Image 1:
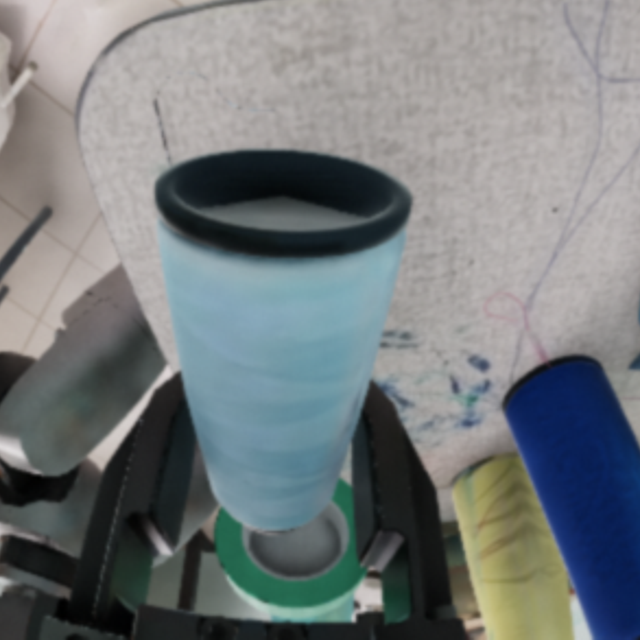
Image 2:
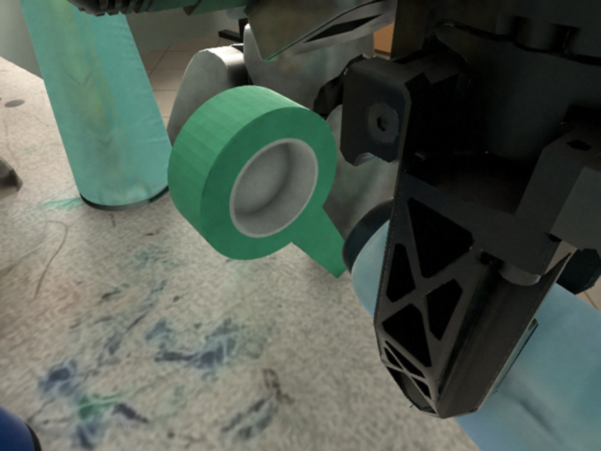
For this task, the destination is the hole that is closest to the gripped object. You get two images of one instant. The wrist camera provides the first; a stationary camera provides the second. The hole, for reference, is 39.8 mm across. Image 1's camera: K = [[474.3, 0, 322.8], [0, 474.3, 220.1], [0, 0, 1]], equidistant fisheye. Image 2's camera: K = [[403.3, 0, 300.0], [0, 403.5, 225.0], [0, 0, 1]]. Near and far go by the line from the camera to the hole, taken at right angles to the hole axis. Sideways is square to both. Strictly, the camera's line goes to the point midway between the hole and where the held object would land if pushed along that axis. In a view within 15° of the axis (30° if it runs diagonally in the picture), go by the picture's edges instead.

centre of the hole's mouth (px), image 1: (295, 532)
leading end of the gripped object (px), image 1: (272, 499)
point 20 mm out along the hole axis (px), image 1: (295, 515)
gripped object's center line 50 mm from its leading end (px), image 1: (274, 396)
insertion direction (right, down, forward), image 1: [-0.05, 0.85, 0.53]
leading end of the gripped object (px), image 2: (371, 229)
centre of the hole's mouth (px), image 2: (276, 190)
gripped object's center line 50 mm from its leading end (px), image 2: (499, 345)
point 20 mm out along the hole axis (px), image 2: (310, 215)
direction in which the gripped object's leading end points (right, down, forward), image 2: [-0.61, -0.62, 0.49]
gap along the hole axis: 42.3 mm
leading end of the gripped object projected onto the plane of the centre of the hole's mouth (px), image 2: (291, 175)
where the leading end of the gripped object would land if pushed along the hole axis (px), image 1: (275, 540)
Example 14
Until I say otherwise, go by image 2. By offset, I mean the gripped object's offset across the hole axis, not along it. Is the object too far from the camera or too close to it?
Too far from the camera, by 2.1 mm.
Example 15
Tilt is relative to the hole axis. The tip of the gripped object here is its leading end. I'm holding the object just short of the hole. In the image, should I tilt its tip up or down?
Down
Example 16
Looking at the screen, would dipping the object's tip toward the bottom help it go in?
Yes
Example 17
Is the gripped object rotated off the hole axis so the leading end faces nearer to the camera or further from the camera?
nearer
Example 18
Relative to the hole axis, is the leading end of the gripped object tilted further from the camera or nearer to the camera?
nearer
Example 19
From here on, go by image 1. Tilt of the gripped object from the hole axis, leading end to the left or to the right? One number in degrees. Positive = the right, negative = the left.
-2.1
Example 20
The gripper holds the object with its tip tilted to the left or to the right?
The tip is tilted to the left.
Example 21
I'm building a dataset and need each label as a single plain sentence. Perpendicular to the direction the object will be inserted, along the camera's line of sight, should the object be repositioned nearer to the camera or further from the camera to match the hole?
It should be repositioned further from the camera.
